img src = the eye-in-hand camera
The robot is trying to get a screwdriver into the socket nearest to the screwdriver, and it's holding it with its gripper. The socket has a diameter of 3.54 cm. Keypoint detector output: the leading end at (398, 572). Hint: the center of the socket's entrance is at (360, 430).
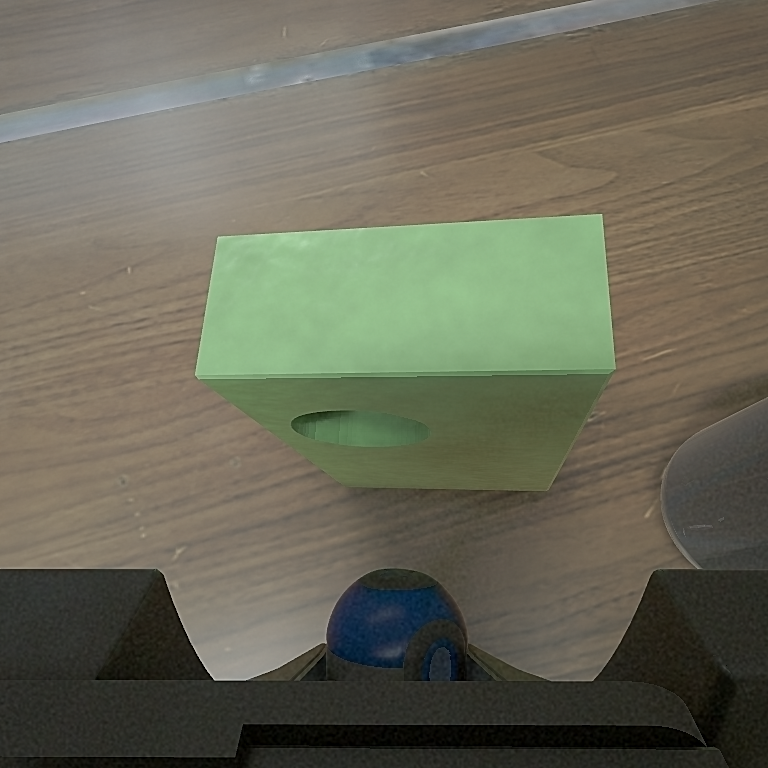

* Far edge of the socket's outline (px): (362, 446)
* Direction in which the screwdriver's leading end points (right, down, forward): [0.03, -1.00, 0.09]
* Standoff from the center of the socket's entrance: 33.7 mm
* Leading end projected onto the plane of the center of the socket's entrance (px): (403, 436)

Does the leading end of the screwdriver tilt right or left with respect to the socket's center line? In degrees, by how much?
Left, 1°

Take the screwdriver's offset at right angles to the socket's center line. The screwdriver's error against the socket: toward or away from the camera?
Away

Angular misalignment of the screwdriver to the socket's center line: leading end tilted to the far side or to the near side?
Near side

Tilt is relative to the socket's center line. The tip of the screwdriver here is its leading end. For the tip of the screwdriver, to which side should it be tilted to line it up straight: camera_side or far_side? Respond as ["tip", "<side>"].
["tip", "far_side"]
